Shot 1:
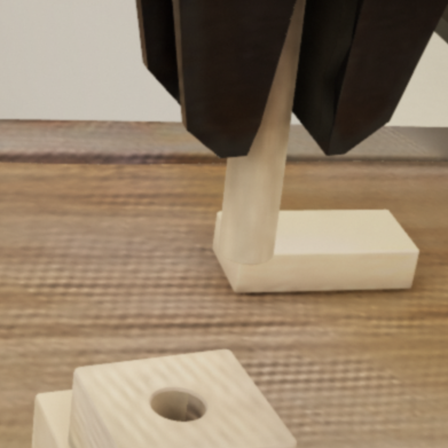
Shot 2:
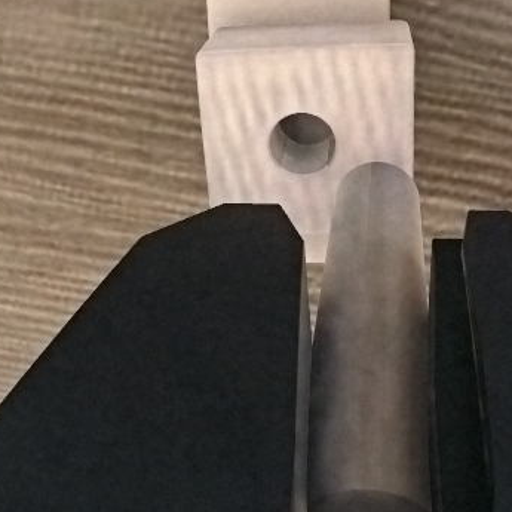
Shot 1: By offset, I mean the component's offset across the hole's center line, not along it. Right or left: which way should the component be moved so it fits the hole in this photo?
left

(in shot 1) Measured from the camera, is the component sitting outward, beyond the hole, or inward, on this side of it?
Outward

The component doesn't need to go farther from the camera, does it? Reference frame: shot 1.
No, it doesn't.

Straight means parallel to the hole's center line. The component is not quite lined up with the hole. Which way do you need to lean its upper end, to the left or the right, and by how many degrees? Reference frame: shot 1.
To the right, 2°

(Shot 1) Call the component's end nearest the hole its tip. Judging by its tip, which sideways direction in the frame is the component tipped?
Right

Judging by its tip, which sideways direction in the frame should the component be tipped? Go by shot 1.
Left
